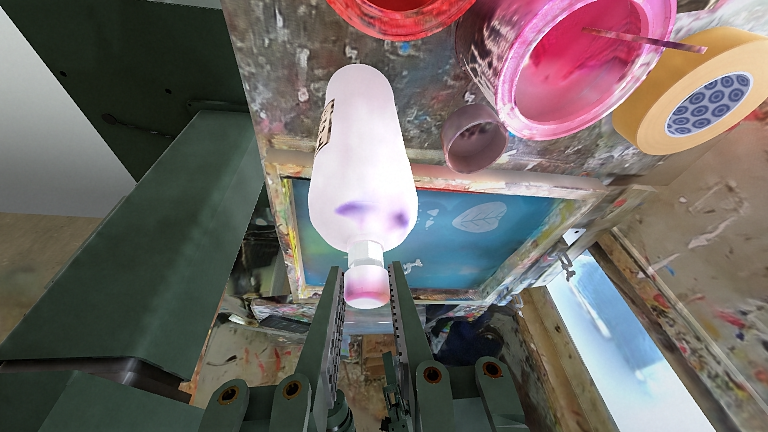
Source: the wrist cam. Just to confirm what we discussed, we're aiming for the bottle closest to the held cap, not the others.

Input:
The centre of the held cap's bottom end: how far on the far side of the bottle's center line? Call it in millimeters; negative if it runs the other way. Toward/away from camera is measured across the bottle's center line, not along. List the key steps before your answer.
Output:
Leading end at [366, 276], bottle at [366, 267]
Gap along the axis ≈ 5.4 mm
Pushed straight on, it lands at [366, 268]
Its miss has a component of 1.4 px away from the camera
Scale that way ≈ 0.82 px/mm
Offset = 1.4 / 0.82 = 1.7 mm
Answer: 1.7
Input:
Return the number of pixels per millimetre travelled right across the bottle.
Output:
1.6
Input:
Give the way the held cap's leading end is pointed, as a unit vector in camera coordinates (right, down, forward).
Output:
[-0.08, -0.74, 0.66]
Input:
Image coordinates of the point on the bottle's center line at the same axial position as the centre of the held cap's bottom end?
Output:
[366, 274]
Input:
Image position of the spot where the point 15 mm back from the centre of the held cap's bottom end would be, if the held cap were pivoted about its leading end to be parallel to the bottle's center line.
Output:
[367, 299]
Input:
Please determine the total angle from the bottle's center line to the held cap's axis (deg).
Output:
1°
